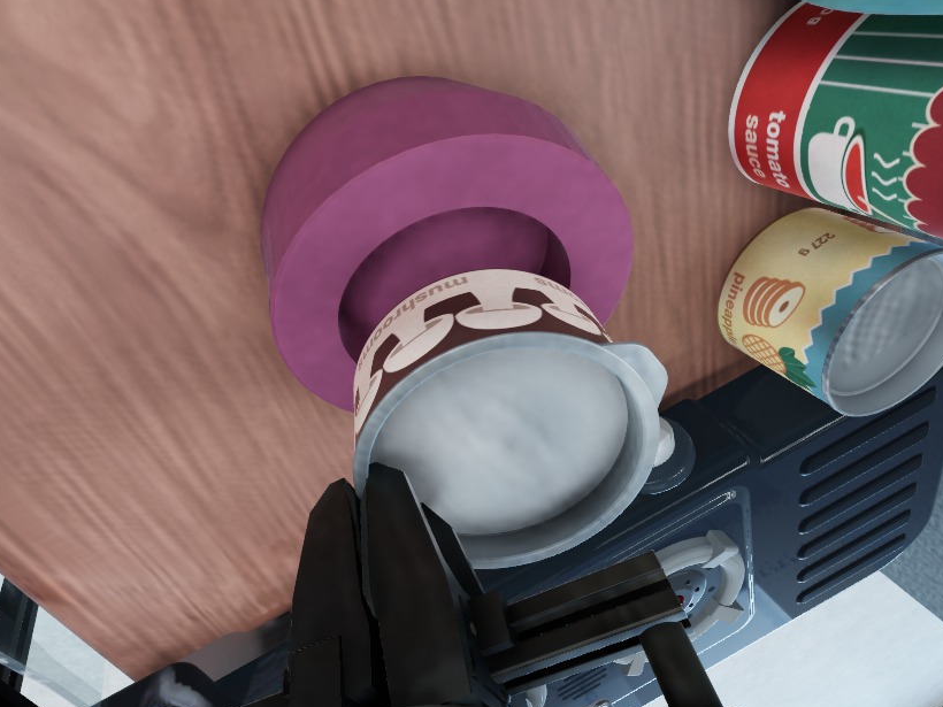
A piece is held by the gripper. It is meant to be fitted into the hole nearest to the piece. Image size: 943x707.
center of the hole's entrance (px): (455, 310)
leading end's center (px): (480, 384)
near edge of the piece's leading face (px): (440, 276)
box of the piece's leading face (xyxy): [353, 266, 605, 478]
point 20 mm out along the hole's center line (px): (474, 360)
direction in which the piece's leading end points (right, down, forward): [-0.08, -0.56, 0.83]
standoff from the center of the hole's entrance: 27.0 mm
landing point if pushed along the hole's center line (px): (454, 314)

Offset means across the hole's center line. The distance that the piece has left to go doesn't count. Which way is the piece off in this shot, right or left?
It's off to the left.

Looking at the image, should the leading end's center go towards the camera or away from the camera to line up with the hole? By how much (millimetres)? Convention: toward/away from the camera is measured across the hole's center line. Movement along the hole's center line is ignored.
1.4 mm towards

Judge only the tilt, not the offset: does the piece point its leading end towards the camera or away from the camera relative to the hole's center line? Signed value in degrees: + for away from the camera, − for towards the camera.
+16

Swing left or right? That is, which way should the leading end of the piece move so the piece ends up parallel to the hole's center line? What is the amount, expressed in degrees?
1° left
